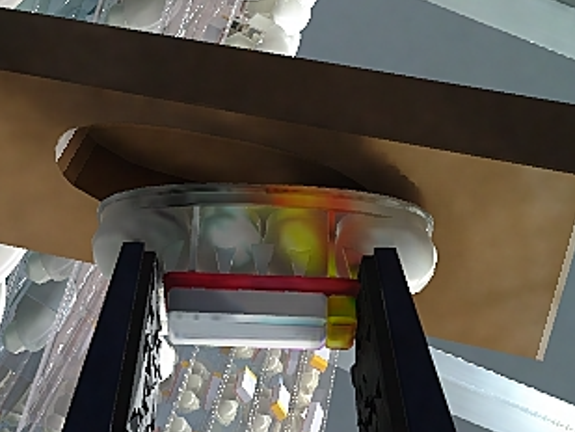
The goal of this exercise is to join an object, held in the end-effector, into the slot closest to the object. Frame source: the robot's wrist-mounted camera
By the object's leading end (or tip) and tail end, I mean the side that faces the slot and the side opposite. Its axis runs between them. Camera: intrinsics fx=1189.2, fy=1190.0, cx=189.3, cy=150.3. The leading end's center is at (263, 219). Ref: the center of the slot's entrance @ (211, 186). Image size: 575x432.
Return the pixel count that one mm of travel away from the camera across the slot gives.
3.9
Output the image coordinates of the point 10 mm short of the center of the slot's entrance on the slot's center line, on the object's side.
(197, 220)
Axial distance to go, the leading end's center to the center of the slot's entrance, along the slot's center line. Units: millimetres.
9 mm
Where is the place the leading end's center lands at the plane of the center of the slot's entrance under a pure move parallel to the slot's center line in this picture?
(275, 188)
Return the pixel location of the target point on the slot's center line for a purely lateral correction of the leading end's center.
(198, 216)
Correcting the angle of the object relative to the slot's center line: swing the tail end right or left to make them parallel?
left
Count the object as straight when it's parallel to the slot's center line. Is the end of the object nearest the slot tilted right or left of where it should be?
left
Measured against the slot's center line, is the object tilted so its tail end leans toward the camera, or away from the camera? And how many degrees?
10° away
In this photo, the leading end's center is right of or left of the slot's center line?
right
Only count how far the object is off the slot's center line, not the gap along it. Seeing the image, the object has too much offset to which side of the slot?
The right
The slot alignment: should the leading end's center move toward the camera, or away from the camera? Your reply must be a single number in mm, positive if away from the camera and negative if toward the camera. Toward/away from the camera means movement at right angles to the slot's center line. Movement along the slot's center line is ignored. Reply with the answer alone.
5
